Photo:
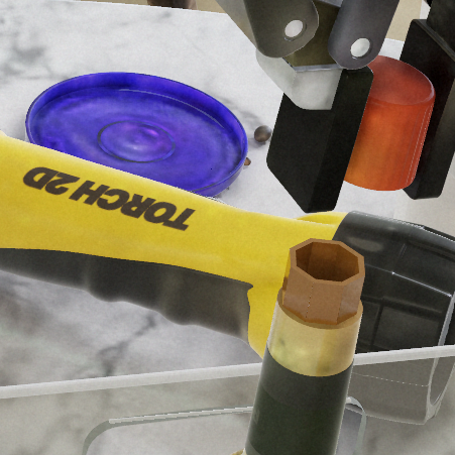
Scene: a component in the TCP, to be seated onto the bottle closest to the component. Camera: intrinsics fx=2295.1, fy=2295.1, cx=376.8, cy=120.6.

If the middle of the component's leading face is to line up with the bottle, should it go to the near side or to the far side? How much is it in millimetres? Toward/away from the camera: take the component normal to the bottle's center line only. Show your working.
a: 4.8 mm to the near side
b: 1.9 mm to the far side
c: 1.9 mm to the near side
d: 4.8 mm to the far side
Bottom at (364, 162), bottle at (327, 261)
Gap along the axis ≈ 32.2 mm
Pushed straight on, it lands at (340, 276)
Its miss has a component of 12.0 px to the near side
Scale that way ≈ 2.49 px/mm
Offset = 12.0 / 2.49 = 4.8 mm
Answer: d
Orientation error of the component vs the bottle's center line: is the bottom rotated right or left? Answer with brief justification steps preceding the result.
Bottom at (364, 162)
20 mm back along its center line: (389, 87)
If it were straight, that would be at (380, 86)
The difference has a component of 9.3 px right
At about 4.55 px/mm, that's 9.3 / 4.55 = 2.0 mm
Its rear end leans asin(2.0 / 20) = 6° that way, so its bottom points left
Answer: left
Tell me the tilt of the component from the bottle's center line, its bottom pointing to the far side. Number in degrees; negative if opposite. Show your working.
If it were straight, the component would be seen about 58° from end-on
It's seen about 60° from end-on
Its rear end leans 60 - 58 = 2° to the far side, so its bottom points to the near side
Answer: -2
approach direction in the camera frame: [-0.18, 0.83, 0.52]
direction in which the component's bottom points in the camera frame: [-0.28, 0.83, 0.49]
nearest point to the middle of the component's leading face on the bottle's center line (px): (350, 147)
